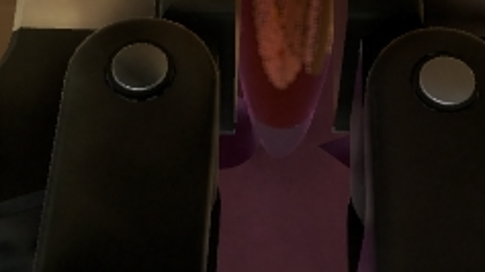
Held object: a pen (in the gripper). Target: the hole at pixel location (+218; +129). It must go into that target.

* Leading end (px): (279, 147)
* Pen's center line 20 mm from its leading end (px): (282, 80)
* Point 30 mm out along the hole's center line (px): (239, 25)
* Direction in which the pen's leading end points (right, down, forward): [-0.01, 0.62, 0.78]
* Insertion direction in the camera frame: [-0.12, 0.62, 0.78]
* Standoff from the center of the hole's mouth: 5 mm
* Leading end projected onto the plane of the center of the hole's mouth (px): (274, 162)
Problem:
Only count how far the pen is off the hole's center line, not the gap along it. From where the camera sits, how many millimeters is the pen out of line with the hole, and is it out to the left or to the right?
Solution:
10 mm, to the right
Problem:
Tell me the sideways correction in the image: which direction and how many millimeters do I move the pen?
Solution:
Left, 10 mm
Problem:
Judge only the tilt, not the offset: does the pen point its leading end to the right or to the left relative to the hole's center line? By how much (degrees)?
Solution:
6° right
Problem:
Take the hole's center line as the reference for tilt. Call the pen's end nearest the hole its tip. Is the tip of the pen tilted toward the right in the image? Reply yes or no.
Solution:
yes
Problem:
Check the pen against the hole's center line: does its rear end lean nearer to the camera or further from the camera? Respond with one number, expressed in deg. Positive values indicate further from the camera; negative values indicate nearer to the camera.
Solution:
-1
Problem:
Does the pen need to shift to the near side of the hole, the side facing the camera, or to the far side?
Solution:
far
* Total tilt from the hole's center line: 6°
